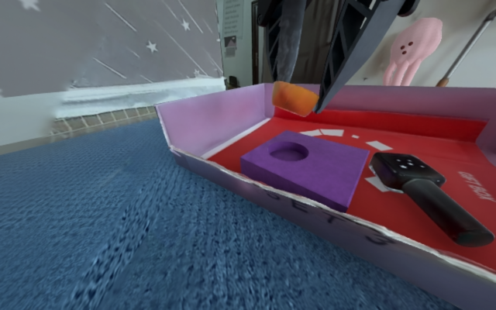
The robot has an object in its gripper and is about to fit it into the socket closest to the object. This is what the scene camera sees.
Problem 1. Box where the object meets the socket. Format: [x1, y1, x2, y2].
[230, 50, 360, 180]
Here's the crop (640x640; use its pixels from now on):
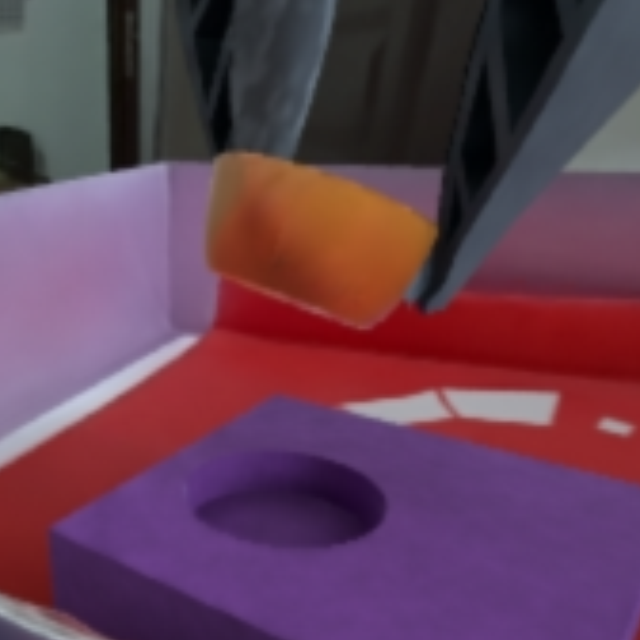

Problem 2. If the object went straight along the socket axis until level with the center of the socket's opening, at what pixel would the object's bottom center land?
(265, 489)

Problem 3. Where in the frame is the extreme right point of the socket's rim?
(387, 503)

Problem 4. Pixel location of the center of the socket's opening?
(282, 493)

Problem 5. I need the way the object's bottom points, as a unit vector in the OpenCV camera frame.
[-0.34, 0.88, 0.32]

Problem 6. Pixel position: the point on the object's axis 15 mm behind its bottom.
(324, 209)

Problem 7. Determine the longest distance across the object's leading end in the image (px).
183 px

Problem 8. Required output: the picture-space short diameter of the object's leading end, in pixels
7 px

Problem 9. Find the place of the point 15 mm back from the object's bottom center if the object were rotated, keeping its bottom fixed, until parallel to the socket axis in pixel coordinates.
(295, 204)

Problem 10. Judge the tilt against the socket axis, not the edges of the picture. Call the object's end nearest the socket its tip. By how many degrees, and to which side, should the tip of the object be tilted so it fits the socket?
18° to the right

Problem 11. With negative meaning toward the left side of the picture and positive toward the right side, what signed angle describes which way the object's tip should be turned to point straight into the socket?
+18°

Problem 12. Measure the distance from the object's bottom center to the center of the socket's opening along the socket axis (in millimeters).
37.4 mm

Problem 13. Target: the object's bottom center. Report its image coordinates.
(285, 298)

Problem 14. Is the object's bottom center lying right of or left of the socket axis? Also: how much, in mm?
left, 3.2 mm

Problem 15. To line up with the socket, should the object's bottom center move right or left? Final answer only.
right

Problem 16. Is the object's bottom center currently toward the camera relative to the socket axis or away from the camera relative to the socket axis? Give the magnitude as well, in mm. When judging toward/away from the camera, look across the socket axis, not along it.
away, 0.9 mm

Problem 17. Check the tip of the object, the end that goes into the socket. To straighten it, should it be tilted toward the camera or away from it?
Away from it

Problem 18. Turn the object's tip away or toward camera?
away

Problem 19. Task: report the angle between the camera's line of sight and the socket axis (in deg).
61 degrees
